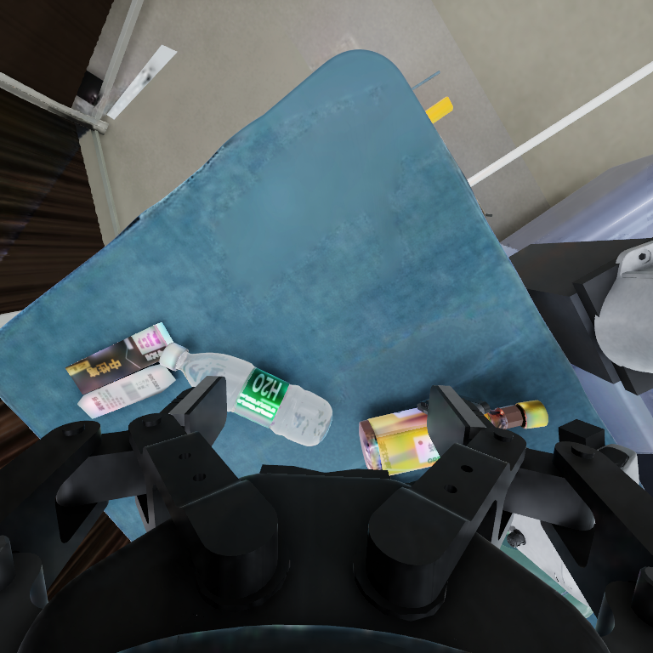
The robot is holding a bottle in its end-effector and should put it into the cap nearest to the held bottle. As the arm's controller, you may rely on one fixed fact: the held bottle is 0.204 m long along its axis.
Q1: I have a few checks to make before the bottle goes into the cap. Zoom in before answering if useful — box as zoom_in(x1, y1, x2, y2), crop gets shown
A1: zoom_in(470, 360, 570, 460)
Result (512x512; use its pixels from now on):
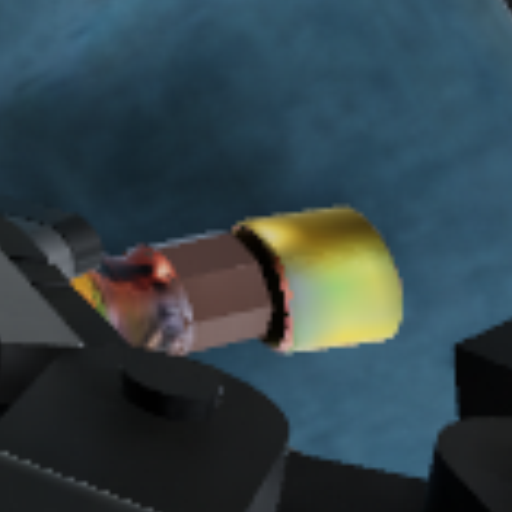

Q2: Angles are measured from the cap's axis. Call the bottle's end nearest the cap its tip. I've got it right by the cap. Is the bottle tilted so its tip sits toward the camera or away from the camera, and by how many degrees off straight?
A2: Tip away from the camera, 7°

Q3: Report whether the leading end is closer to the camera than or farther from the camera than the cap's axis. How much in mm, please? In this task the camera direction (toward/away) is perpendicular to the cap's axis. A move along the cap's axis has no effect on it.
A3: Unclear from this view: somewhere between 1.0 mm closer and 11.0 mm farther. A closer look or another angle would help.

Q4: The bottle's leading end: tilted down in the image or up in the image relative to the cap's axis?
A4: Up

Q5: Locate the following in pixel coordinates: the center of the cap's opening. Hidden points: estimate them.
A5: (256, 287)

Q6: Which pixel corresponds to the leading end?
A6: (236, 282)

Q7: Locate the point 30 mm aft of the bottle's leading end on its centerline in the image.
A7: (124, 308)

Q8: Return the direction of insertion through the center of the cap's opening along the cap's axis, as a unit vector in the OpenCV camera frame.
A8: [0.98, -0.16, -0.08]

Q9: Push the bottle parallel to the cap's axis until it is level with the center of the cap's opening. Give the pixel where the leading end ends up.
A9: (253, 280)

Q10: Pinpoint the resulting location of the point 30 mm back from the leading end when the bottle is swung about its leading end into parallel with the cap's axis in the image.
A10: (115, 299)
